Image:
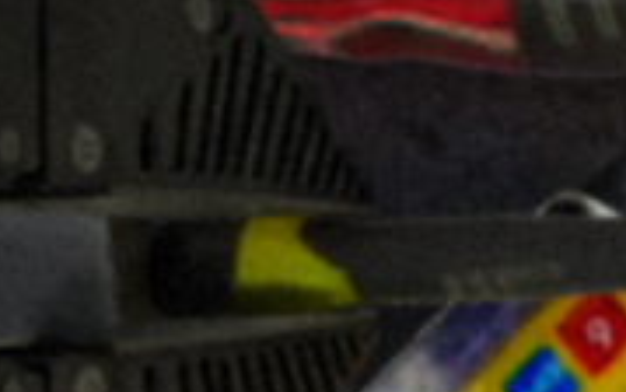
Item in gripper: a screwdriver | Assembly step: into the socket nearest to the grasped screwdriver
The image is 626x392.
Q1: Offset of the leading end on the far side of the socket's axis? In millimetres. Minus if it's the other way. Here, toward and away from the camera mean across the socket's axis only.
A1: -3
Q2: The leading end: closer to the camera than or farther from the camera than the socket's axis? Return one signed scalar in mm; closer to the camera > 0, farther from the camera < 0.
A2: +3
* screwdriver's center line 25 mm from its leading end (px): [343, 264]
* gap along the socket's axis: 1 mm
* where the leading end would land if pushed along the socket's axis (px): [162, 269]
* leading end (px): [167, 269]
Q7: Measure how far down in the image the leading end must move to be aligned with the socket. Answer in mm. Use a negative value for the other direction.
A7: 0
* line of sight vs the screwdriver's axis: 67°
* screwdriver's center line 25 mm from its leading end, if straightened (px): [343, 262]
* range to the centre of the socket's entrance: 22.3 cm
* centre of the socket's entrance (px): [170, 267]
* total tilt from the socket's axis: 1°
